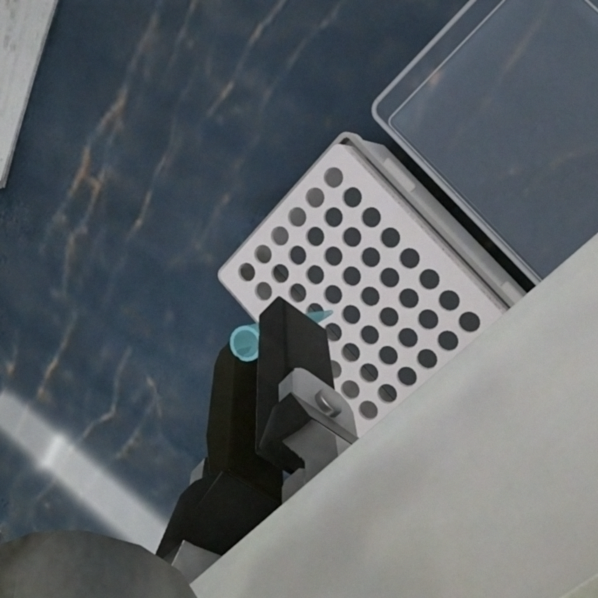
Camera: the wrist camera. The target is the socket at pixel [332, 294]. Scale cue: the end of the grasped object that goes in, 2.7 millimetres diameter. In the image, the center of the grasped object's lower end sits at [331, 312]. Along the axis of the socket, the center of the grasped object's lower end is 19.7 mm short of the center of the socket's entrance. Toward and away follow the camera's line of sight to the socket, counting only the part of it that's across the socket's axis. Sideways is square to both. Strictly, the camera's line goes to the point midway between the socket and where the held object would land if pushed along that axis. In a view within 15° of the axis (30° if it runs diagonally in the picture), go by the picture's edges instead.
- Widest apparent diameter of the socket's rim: 20 px
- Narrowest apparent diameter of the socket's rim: 18 px
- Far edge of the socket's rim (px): [324, 298]
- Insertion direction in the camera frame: [0.39, -0.14, 0.91]
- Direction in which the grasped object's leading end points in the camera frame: [0.37, -0.10, 0.92]
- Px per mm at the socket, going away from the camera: 2.4
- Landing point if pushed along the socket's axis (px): [349, 303]
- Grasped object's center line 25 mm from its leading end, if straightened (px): [305, 324]
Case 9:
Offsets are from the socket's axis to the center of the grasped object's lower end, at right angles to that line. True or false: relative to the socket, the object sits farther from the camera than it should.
False
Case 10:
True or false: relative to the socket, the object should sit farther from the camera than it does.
True
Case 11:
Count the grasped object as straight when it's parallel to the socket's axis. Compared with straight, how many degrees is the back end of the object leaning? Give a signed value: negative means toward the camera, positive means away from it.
-2°
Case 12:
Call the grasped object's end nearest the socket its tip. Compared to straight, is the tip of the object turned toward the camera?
No
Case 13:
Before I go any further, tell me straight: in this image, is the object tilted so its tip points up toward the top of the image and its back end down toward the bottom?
No
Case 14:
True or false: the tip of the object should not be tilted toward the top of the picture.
False
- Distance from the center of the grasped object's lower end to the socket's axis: 7.5 mm
